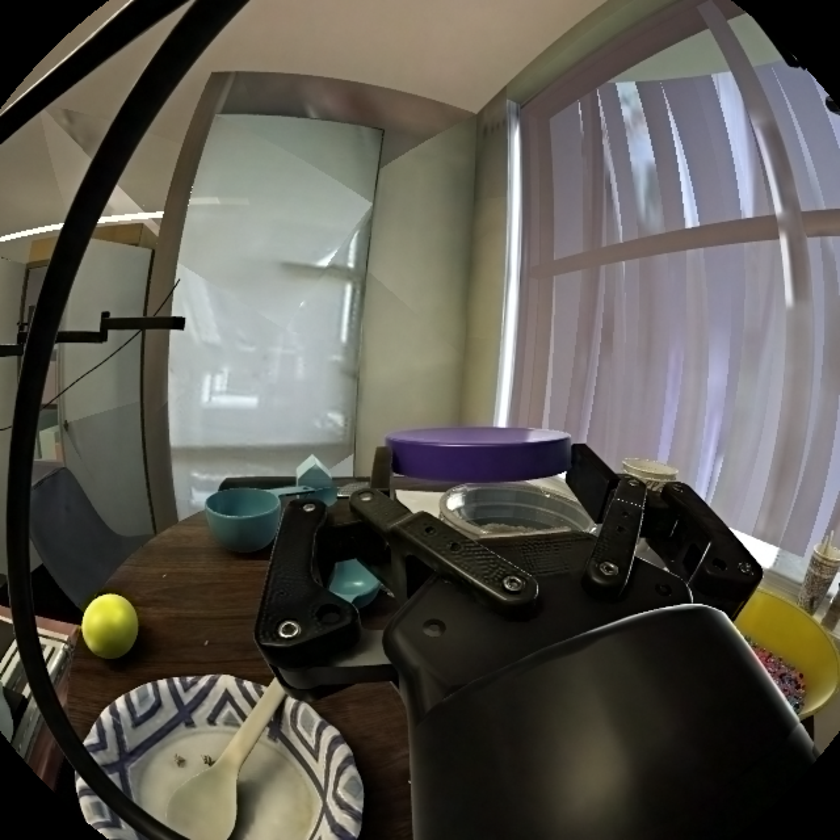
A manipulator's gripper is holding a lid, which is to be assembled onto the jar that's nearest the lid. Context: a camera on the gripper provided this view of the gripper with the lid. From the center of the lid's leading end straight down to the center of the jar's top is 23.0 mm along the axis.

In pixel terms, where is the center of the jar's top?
(519, 504)
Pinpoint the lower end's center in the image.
(477, 462)
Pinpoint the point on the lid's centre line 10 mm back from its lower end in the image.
(477, 442)
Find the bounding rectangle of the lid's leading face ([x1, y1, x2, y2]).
[383, 449, 571, 482]
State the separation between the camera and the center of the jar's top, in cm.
19.9 cm
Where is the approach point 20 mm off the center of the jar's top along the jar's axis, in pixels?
(525, 469)
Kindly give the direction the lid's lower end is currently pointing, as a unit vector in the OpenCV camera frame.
[0.01, 1.00, 0.05]
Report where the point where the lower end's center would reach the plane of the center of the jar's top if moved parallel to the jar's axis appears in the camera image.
(472, 504)
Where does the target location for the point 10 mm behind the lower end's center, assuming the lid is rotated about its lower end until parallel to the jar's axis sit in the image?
(480, 442)
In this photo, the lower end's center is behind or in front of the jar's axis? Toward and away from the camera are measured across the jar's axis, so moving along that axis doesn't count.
In front
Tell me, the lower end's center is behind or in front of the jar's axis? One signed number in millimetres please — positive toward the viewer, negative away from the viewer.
9.5
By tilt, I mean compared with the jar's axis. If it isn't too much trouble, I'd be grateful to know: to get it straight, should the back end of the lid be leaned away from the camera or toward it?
Toward
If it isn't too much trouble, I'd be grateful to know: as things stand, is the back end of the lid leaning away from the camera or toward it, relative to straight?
Away
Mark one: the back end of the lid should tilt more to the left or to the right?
right
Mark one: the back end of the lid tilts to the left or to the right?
left
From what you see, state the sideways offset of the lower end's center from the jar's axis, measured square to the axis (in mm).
27.0 mm
